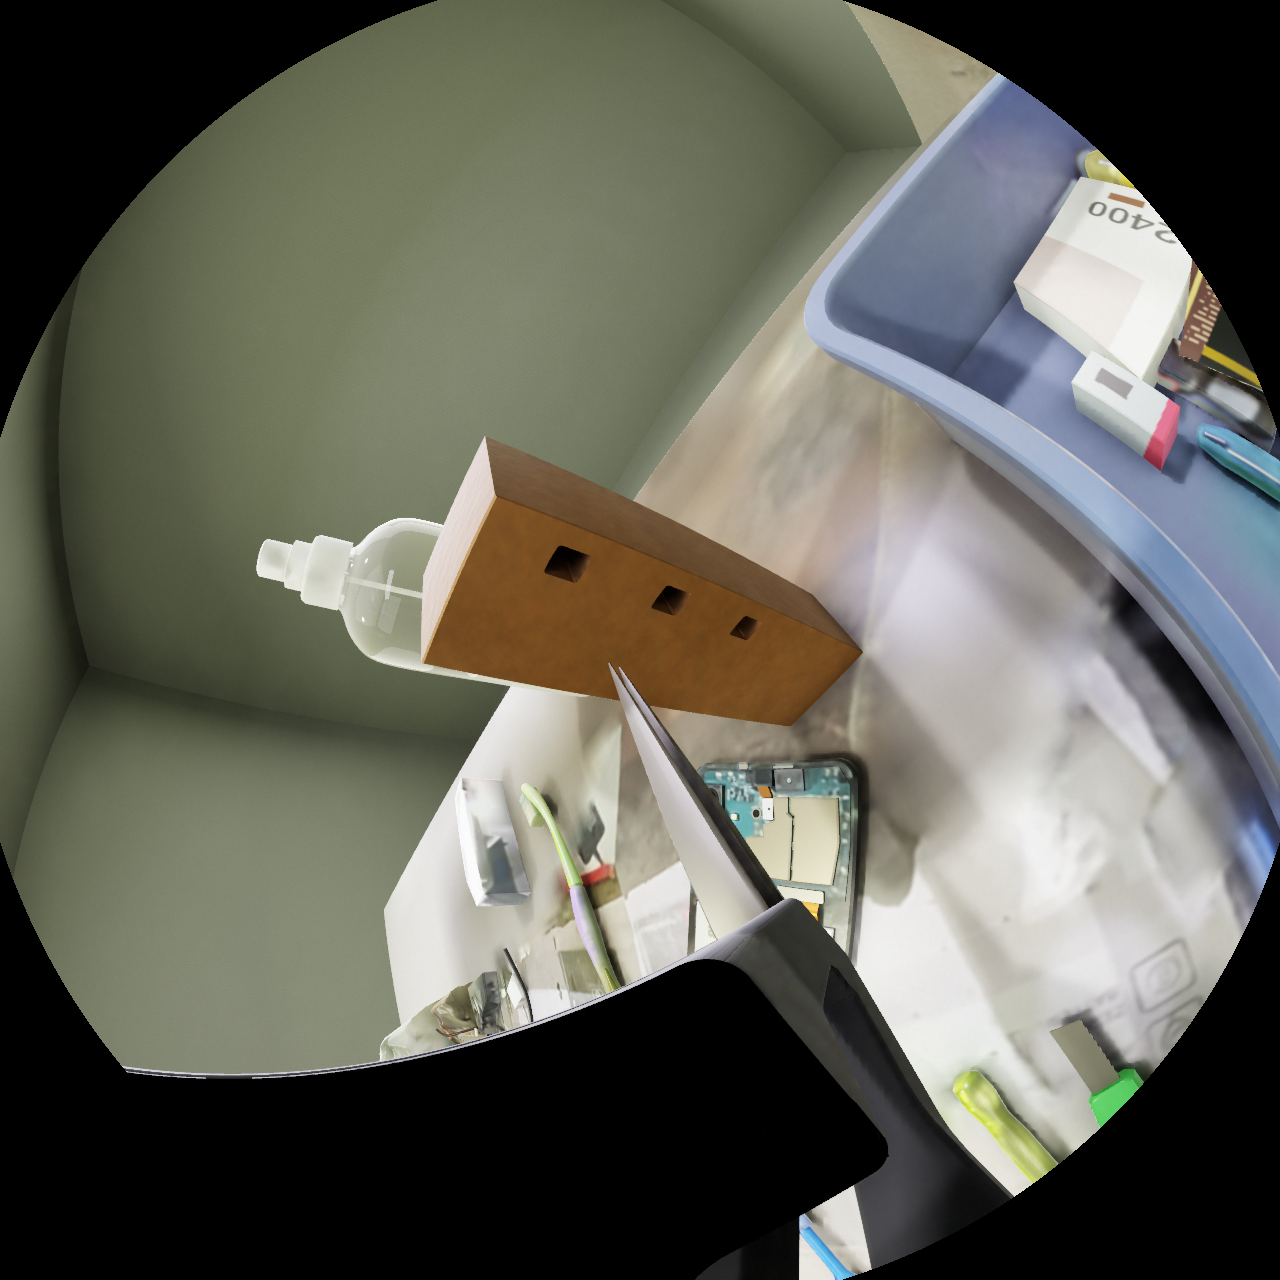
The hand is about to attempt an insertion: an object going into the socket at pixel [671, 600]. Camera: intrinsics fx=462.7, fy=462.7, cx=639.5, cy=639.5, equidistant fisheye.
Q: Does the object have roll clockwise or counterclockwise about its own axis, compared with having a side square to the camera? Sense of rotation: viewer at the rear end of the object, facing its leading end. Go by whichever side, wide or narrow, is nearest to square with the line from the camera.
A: Counterclockwise
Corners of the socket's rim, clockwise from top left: (666, 584), (692, 594), (675, 616), (649, 607)
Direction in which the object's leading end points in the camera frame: [-0.38, -0.63, 0.68]
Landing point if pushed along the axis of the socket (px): (607, 648)
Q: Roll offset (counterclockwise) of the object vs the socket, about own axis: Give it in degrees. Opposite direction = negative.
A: -10
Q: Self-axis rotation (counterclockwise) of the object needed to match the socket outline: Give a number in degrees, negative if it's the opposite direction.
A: 10
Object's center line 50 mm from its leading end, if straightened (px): (716, 898)
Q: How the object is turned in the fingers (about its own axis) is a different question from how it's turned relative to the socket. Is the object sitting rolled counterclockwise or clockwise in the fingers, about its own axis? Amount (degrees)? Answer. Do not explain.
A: Counterclockwise, 7 degrees
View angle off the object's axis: 48 degrees
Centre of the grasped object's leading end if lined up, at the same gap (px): (680, 616)
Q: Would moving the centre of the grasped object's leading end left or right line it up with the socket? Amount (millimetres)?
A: Right, 16.4 mm
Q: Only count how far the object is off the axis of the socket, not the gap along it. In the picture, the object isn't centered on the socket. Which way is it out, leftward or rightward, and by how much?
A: Leftward, 16.4 mm
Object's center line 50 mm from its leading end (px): (733, 888)
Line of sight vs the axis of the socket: 46 degrees
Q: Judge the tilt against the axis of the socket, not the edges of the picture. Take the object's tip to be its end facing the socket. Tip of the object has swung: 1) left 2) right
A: 1
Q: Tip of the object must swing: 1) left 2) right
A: 2
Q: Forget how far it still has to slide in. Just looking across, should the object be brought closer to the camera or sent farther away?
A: closer
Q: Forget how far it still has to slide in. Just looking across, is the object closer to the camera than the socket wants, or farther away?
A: farther away
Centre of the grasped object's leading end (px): (614, 665)
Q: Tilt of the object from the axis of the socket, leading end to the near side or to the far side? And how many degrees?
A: Far side, 1 degree
